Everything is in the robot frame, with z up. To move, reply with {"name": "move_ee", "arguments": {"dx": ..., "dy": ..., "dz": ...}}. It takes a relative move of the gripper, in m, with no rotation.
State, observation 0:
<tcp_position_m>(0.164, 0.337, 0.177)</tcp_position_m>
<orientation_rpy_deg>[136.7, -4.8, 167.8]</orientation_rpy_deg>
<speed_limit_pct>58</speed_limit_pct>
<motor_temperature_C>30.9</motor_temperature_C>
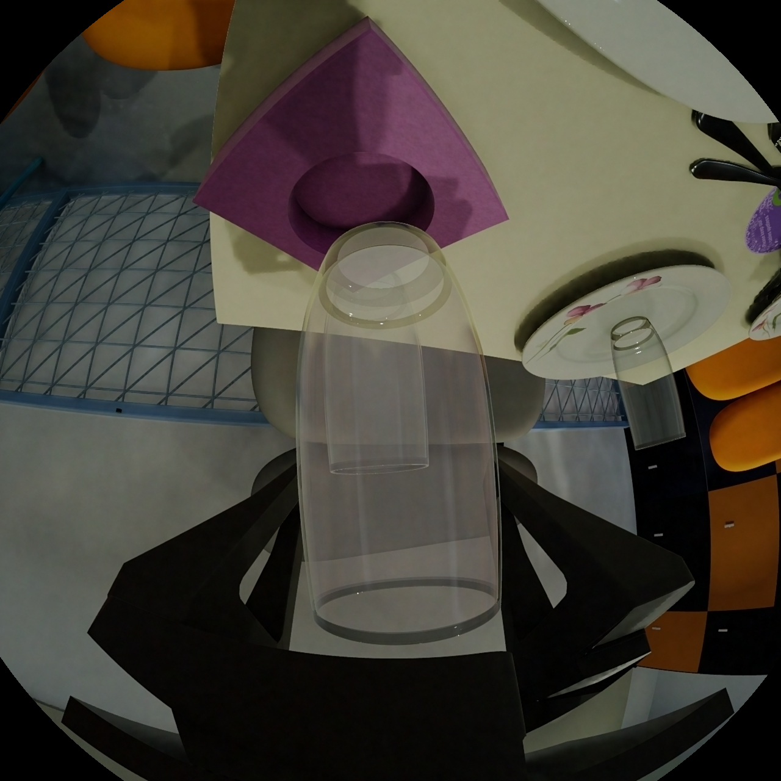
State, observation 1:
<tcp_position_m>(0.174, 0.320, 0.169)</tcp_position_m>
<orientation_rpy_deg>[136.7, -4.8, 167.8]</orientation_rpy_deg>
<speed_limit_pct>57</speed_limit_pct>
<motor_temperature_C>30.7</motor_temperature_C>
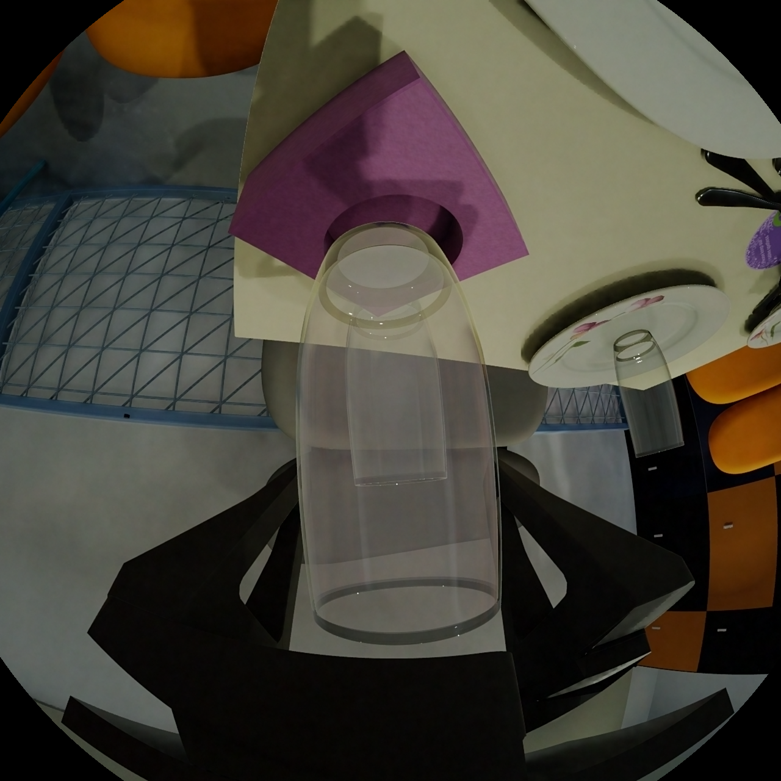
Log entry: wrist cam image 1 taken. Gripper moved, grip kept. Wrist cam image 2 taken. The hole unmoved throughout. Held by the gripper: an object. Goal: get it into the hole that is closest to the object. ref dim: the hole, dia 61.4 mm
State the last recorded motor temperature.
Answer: 30.7 C
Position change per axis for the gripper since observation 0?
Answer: (0.010, -0.017, -0.008)
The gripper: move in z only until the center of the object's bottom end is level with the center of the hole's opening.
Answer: {"name": "move_ee", "arguments": {"dx": 0.000, "dy": 0.000, "dz": -0.004}}
